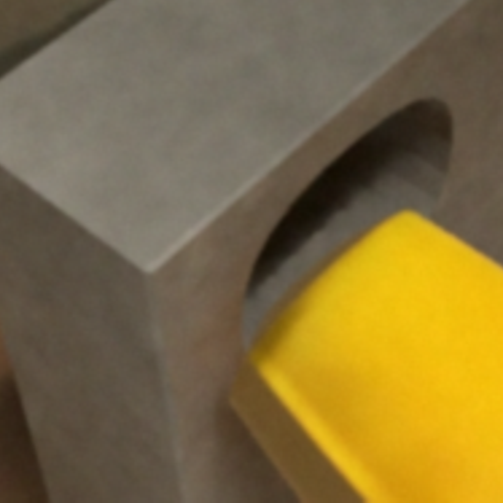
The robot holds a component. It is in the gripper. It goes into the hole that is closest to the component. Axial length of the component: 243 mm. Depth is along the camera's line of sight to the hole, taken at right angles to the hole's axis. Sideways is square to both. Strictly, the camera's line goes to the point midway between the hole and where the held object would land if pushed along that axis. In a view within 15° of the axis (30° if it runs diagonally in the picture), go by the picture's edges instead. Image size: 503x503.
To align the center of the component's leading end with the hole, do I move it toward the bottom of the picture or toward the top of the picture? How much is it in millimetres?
up, 7.3 mm
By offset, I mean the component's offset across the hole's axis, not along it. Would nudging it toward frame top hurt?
No
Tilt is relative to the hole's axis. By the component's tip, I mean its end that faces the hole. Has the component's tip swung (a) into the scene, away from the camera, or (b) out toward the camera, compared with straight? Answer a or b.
b
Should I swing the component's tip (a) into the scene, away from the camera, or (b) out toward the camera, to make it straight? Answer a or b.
a
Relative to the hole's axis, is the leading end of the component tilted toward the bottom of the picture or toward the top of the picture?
up
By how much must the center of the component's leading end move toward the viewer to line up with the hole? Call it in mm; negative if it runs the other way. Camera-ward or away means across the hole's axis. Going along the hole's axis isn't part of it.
-8.2
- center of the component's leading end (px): [302, 287]
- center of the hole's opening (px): [353, 230]
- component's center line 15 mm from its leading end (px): [416, 393]
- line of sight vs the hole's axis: 66°
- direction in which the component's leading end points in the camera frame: [-0.75, -0.61, 0.28]
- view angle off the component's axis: 76°
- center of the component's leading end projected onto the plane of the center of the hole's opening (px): [282, 273]
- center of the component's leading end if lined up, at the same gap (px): [373, 244]
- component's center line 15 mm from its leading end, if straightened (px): [422, 372]
